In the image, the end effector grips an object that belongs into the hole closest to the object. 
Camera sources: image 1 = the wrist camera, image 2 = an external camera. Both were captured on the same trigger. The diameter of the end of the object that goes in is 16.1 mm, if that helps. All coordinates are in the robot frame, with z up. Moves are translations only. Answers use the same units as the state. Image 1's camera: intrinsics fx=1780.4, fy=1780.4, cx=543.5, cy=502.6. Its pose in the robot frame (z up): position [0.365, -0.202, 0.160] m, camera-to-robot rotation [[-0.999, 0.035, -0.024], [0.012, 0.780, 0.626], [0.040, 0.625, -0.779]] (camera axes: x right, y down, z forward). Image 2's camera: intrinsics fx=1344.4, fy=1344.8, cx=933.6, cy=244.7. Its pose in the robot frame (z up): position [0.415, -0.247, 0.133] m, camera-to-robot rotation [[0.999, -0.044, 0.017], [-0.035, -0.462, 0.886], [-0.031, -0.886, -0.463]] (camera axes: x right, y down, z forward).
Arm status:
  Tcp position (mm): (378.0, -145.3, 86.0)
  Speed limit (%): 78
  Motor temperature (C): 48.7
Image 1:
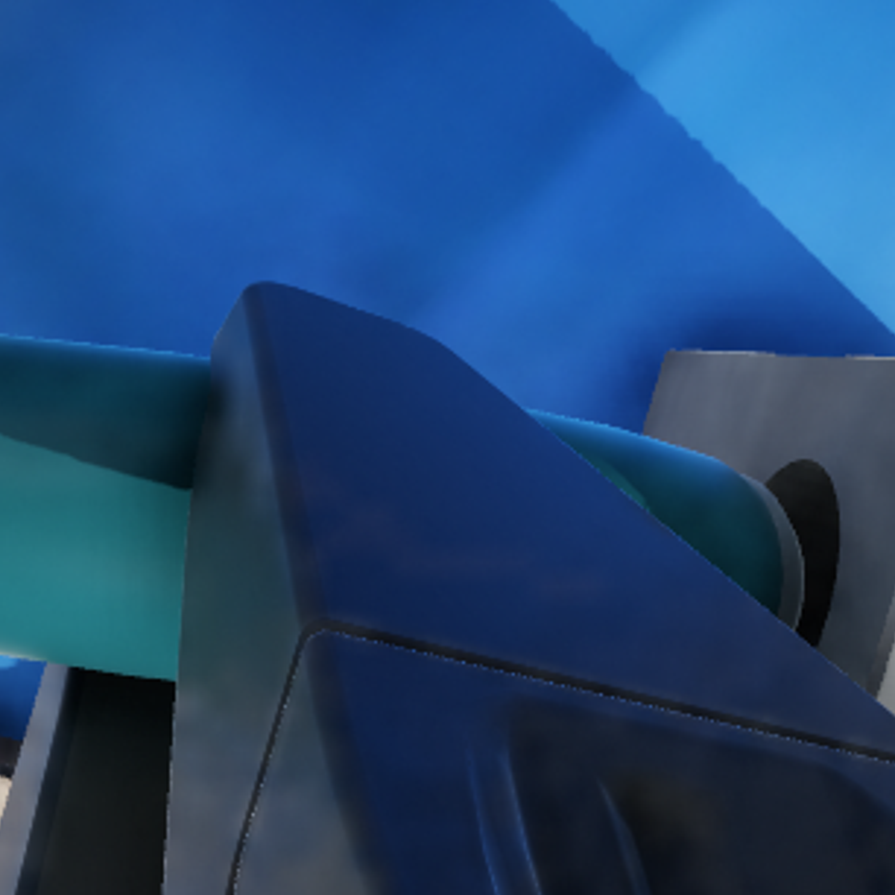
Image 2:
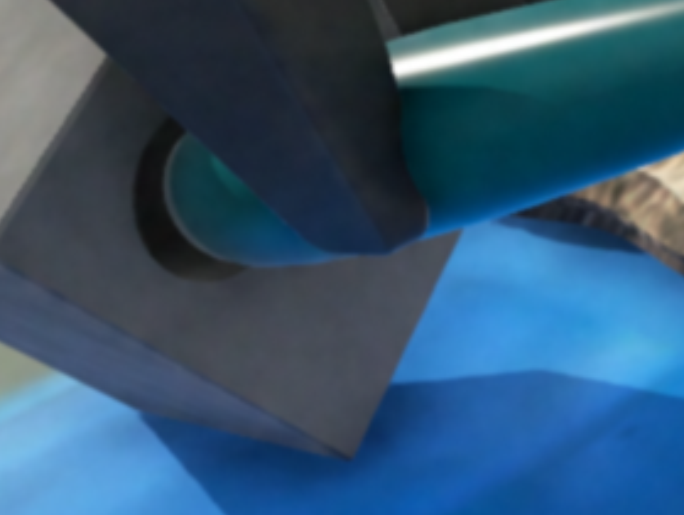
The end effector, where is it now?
(378.0, -145.3, 86.0)
